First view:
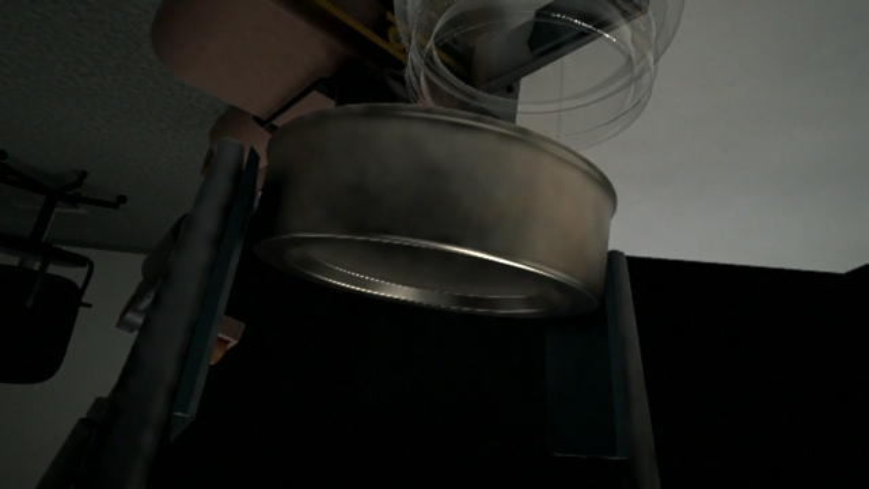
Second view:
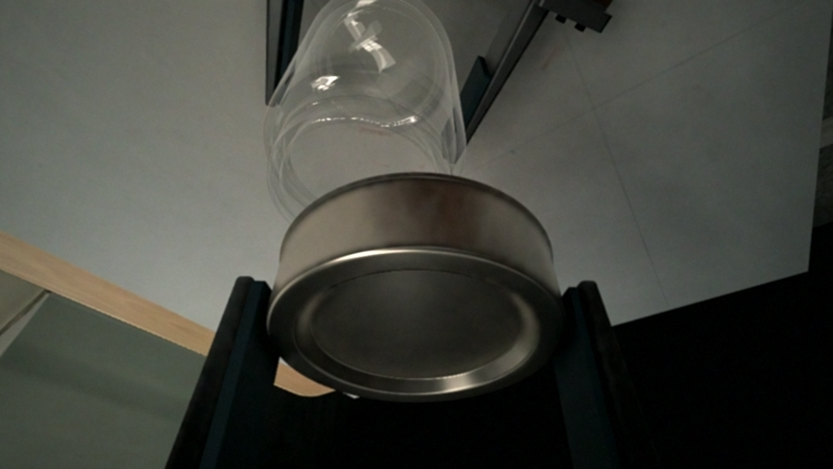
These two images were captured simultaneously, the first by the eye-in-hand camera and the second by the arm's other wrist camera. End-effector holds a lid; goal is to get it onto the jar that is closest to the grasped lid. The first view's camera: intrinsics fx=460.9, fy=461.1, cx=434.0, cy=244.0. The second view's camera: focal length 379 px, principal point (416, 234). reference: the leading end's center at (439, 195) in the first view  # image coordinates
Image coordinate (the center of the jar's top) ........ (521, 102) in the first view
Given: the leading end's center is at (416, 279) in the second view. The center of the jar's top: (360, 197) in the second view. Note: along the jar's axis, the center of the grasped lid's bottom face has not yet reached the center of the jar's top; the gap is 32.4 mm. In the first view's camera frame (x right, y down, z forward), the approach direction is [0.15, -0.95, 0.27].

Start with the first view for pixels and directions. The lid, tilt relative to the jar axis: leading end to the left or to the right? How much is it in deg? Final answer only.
0 deg
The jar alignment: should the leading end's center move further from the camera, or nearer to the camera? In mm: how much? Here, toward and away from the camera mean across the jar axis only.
9.4 mm further
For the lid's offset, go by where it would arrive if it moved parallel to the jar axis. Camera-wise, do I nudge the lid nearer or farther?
farther
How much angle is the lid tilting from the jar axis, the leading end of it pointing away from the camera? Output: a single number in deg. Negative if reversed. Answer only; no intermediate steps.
-1
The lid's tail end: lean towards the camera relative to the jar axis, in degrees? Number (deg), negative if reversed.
-1
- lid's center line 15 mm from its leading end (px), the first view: (428, 261)
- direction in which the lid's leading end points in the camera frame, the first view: [0.16, -0.95, 0.25]
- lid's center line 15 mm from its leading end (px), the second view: (416, 326)
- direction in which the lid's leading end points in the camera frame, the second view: [0.00, -0.71, 0.70]
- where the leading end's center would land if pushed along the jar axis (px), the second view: (416, 201)
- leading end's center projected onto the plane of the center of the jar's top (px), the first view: (459, 71)
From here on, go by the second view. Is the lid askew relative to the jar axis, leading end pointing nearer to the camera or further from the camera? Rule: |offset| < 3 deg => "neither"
neither
